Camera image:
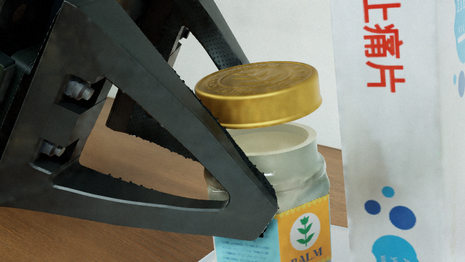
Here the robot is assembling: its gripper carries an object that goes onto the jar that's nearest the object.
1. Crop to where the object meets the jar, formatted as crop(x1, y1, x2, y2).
crop(150, 50, 340, 240)
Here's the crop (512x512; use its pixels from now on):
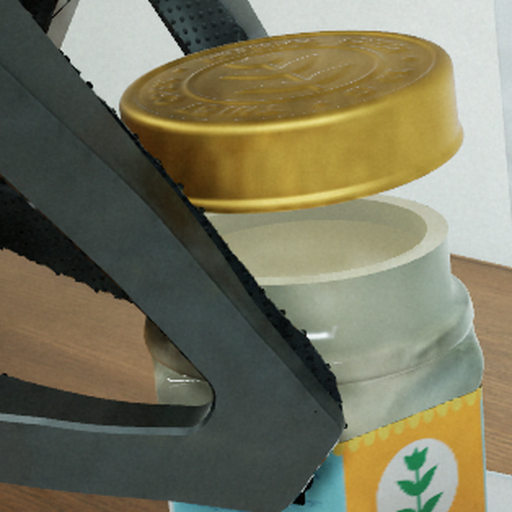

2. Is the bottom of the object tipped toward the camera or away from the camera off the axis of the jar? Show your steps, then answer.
If it were straight, the object would be seen about 75° from end-on
It's seen about 72° from end-on
Its tail end leans 75 - 72 = 3° toward the camera, so its bottom points away from the camera
So: away

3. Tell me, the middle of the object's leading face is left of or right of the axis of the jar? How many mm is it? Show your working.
Bottom at (294, 156), jar at (300, 234)
Gap along the axis ≈ 9.8 mm
Pushed straight on, it lands at (300, 234)
Its miss has a component of 0.6 px left
Scale that way ≈ 8.31 px/mm
Offset = 0.6 / 8.31 = 0.1 mm
So: left, 0.1 mm

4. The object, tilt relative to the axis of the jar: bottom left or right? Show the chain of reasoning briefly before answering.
Bottom at (294, 156)
10 mm back along its center line: (283, 75)
If it were straight, that would be at (287, 74)
The difference has a component of 4.1 px left
At about 8.55 px/mm, that's 4.1 / 8.55 = 0.5 mm
Its tail end leans asin(0.5 / 10) = 3° that way, so its bottom points right
So: right
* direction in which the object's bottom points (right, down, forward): [0.13, 0.93, 0.33]
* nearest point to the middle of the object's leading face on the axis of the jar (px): (294, 156)
